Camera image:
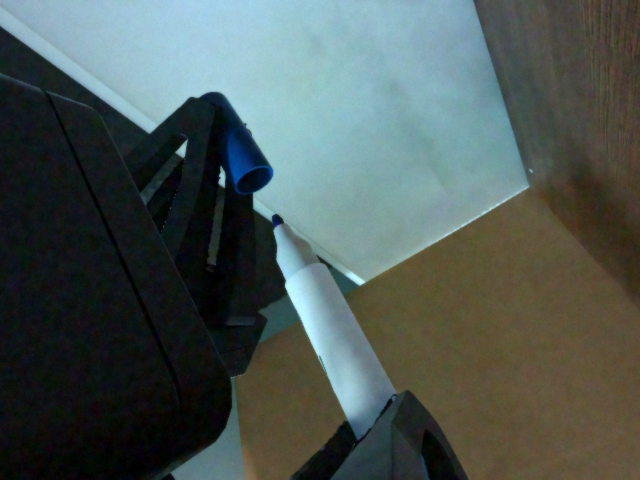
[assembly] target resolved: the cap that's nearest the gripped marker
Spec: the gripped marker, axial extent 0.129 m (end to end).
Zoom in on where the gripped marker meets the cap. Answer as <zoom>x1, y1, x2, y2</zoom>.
<zoom>200, 160, 350, 310</zoom>
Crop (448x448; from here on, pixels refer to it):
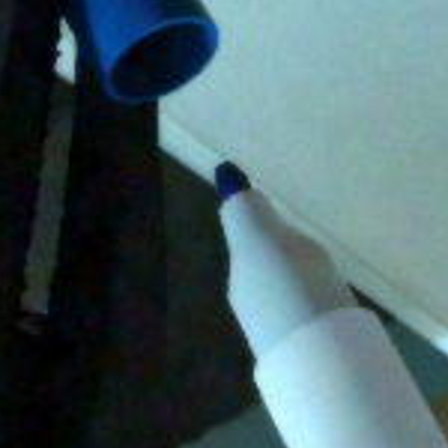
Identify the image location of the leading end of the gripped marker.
[221, 164]
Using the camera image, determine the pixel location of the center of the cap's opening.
[162, 61]
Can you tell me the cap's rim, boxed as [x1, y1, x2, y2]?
[110, 21, 213, 98]
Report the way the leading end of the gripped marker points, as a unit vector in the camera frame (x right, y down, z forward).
[-0.43, -0.77, 0.46]
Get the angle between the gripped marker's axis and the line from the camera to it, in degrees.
57°
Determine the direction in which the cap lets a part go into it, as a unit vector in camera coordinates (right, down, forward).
[-0.50, -0.80, 0.34]
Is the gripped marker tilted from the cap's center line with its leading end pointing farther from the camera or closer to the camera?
farther
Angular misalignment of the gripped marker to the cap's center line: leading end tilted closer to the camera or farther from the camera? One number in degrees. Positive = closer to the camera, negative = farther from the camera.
-8
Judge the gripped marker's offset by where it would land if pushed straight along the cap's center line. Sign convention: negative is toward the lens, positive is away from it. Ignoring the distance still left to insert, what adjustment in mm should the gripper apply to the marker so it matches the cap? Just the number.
-8.3
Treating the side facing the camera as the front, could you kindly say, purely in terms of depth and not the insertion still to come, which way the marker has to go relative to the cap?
Toward the front
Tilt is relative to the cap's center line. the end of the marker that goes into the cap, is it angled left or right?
right
